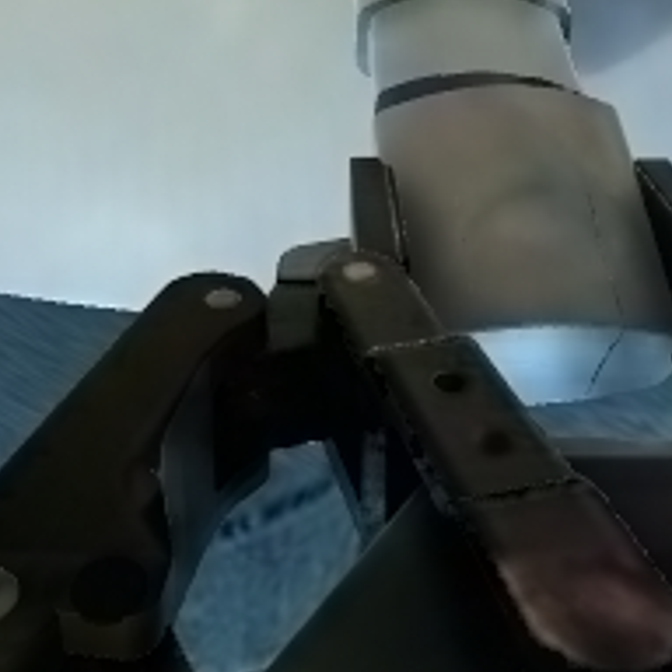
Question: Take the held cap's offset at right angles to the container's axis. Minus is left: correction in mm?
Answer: -1.8 mm
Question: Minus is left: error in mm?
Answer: 1.8 mm
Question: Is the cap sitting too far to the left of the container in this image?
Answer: No
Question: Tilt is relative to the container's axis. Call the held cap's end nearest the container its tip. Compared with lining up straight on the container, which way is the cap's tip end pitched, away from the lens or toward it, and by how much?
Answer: Toward the lens, 11.1°
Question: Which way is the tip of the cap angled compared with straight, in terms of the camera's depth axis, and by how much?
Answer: Toward the camera, 11.1°
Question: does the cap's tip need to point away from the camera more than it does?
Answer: yes
